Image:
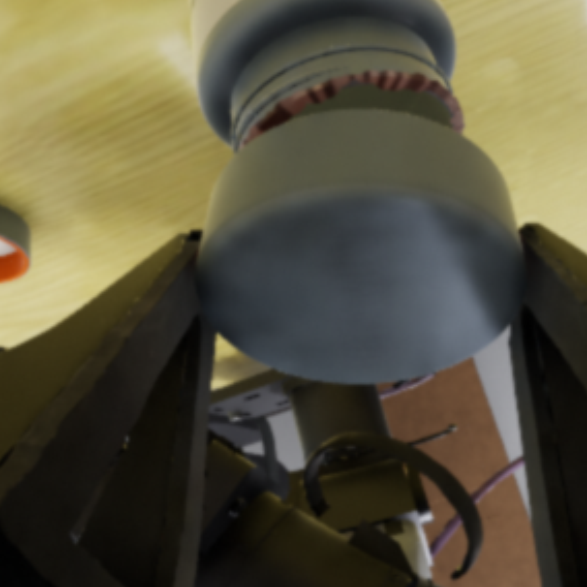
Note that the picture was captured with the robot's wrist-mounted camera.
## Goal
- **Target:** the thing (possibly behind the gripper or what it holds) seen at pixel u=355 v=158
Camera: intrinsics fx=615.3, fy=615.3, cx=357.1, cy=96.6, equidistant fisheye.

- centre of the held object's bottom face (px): (360, 230)
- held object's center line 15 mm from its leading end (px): (361, 302)
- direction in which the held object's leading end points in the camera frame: [0.00, -0.58, 0.82]
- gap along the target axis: 11.3 mm
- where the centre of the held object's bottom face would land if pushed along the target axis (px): (344, 176)

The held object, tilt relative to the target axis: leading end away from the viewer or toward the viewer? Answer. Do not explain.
away

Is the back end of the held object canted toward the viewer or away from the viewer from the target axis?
toward

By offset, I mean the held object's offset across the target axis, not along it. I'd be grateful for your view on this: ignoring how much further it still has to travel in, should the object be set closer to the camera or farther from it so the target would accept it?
closer

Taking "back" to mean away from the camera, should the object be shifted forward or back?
forward

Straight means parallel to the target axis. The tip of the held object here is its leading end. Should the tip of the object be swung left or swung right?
It should be swung left.

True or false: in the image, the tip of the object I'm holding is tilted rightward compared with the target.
True
